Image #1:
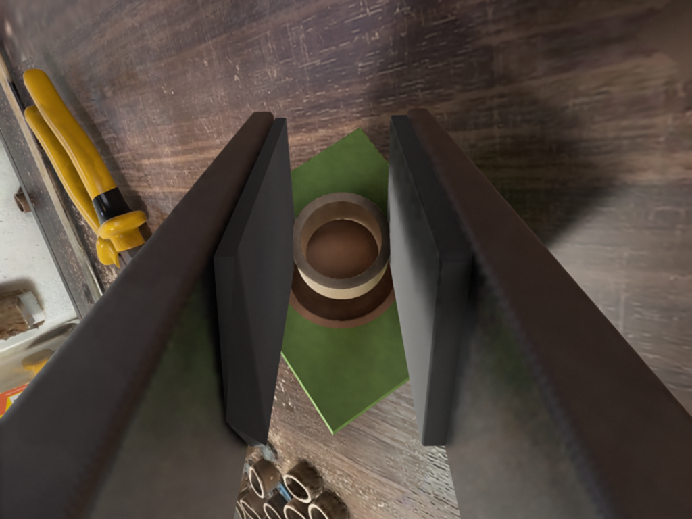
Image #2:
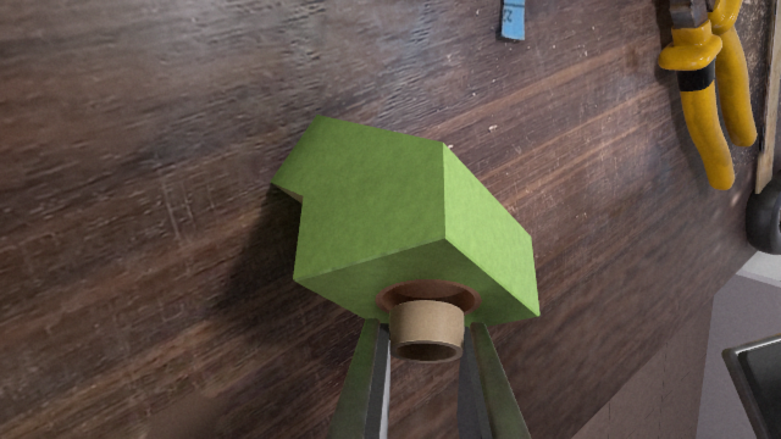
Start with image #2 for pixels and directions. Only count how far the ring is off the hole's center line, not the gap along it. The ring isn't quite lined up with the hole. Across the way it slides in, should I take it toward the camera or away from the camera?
toward

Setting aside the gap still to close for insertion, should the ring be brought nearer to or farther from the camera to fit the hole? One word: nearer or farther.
nearer

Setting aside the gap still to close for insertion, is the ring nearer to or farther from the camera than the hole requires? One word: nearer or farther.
farther
